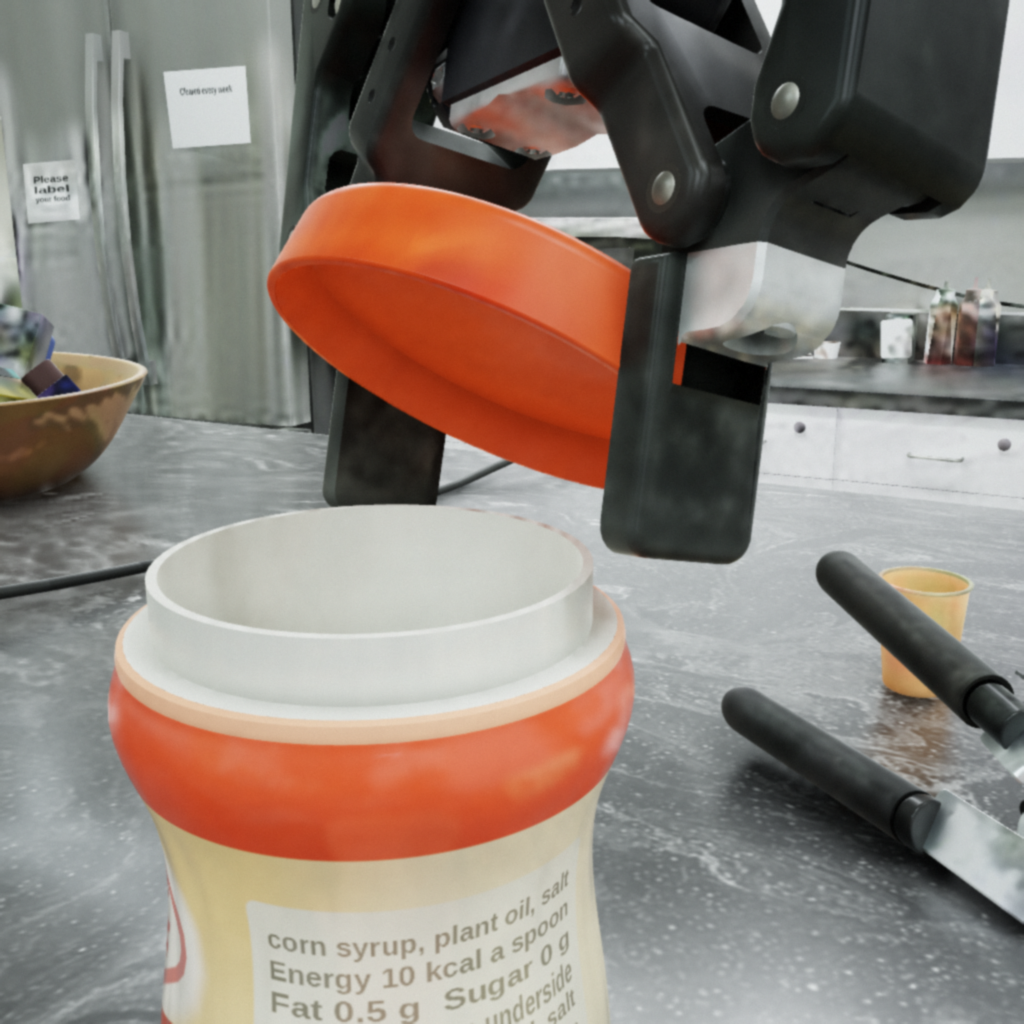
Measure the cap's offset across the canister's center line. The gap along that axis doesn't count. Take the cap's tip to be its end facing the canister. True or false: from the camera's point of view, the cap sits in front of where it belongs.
False
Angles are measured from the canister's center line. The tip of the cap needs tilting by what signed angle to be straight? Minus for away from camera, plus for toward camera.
-25°
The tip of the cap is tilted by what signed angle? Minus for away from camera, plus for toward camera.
+25°
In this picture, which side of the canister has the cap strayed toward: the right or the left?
It has strayed toward the right.
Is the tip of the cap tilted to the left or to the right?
The tip is tilted to the left.
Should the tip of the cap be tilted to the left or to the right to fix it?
The tip should be tilted to the right.
